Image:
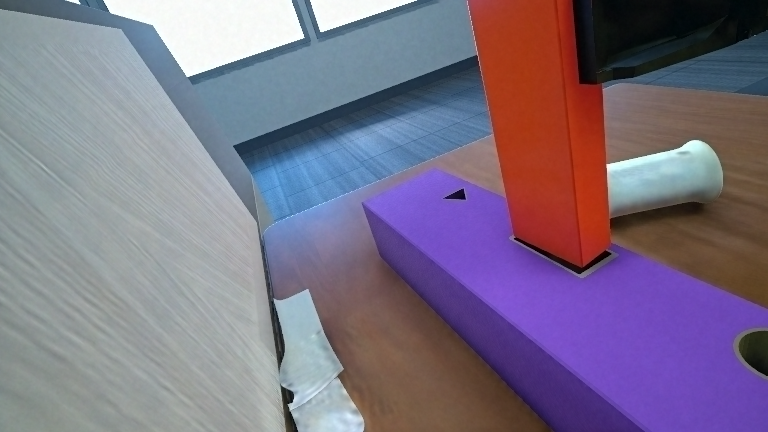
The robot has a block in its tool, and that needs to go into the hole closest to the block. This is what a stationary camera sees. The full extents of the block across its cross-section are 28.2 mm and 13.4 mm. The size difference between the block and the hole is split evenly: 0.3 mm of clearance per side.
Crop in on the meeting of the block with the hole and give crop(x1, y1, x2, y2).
crop(368, 0, 768, 400)
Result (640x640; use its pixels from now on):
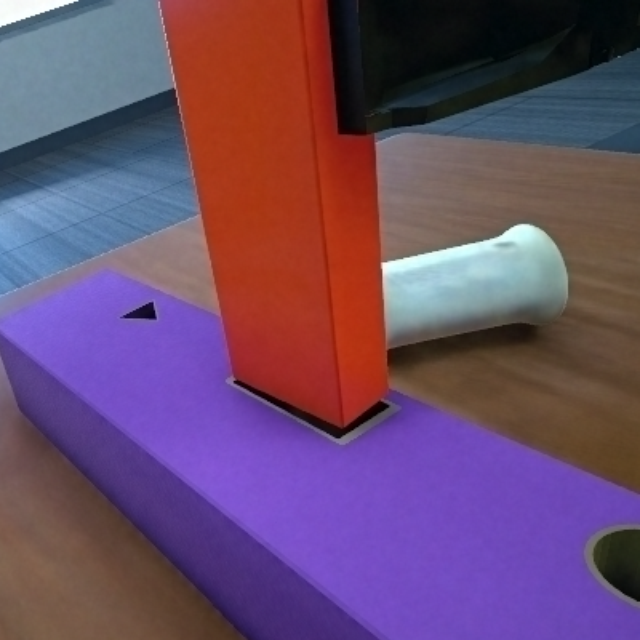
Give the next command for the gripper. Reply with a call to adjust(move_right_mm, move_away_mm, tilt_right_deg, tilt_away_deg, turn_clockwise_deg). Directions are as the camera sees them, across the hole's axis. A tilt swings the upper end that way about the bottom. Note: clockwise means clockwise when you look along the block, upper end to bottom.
adjust(-0.1, 0.0, 2, 2, 3)
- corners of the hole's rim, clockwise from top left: x=231, y=381, x=279, y=355, x=391, y=405, x=338, y=439
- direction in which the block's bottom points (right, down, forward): [0.31, 0.82, 0.48]
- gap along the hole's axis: 2 mm
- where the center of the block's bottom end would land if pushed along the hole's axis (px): x=306, y=392
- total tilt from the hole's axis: 3°
